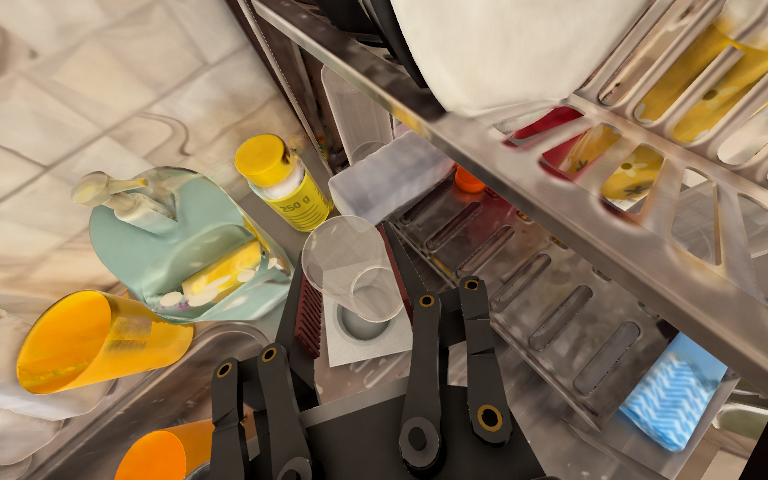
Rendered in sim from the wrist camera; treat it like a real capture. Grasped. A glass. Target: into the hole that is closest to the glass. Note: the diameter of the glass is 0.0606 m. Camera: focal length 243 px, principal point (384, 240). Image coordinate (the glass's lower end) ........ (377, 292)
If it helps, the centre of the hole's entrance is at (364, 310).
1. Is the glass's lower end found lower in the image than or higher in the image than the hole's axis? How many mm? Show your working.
Leading end at (377, 292), hole at (364, 310)
Gap along the axis ≈ 31.3 mm
Pushed straight in, it lands at (381, 297)
Its miss has a component of 12.9 px toward the top of the picture
Scale that way ≈ 0.87 px/mm
Offset = 12.9 / 0.87 = 14.8 mm
Answer: 14.8 mm higher
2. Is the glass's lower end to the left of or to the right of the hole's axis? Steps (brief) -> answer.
Leading end at (377, 292), hole at (364, 310)
Gap along the axis ≈ 31.3 mm
Pushed straight in, it lands at (381, 297)
Its miss has a component of 17.3 px right
Scale that way ≈ 0.84 px/mm
Offset = 17.3 / 0.84 = 20.6 mm
Answer: Right
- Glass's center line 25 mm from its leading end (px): (373, 287)
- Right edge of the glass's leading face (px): (406, 291)
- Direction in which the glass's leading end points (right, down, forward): [0.14, 0.38, 0.91]
